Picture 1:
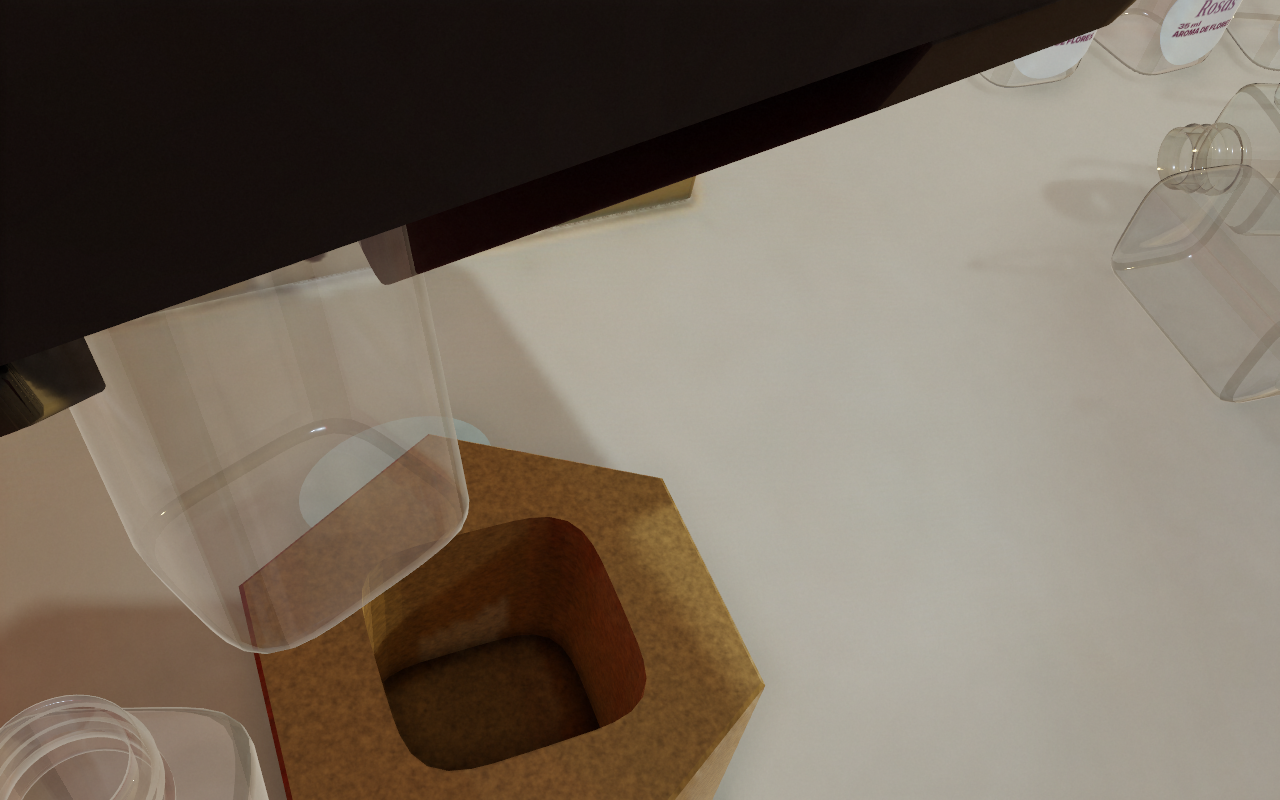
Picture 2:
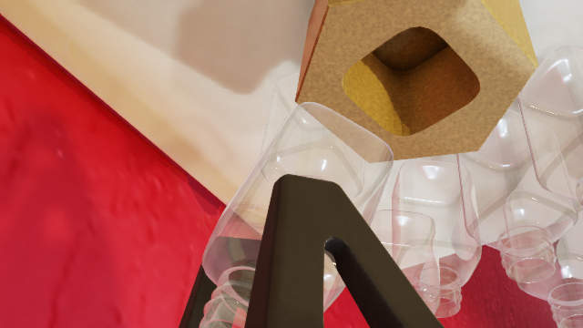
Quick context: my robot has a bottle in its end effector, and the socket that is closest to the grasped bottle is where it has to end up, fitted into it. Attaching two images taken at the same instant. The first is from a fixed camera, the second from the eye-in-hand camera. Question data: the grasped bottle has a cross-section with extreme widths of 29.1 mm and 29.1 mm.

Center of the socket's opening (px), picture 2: (409, 86)
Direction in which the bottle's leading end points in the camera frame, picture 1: [0.06, 0.78, 0.63]

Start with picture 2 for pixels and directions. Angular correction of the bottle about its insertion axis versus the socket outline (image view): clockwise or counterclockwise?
clockwise

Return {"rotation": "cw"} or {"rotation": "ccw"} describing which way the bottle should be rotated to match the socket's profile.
{"rotation": "cw"}
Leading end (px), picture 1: (307, 536)

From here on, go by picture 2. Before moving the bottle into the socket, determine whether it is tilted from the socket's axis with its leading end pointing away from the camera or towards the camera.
Away
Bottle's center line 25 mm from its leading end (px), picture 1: (244, 344)
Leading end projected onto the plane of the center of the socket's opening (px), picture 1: (320, 626)

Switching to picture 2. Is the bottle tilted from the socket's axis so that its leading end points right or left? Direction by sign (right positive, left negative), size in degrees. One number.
14

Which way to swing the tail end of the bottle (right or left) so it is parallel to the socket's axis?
Right
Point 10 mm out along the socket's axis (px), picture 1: (507, 590)
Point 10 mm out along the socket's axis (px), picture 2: (411, 110)
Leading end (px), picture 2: (331, 154)
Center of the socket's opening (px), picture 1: (503, 633)
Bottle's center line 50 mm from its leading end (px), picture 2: (252, 304)

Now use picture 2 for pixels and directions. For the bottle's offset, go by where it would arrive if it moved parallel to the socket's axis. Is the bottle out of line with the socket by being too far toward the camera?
No
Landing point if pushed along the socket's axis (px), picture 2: (335, 106)

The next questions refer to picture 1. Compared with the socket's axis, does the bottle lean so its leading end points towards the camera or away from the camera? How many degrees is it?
Towards, 12°

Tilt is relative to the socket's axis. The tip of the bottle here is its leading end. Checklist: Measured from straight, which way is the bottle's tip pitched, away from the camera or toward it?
The tip is pitched 12° toward the camera.
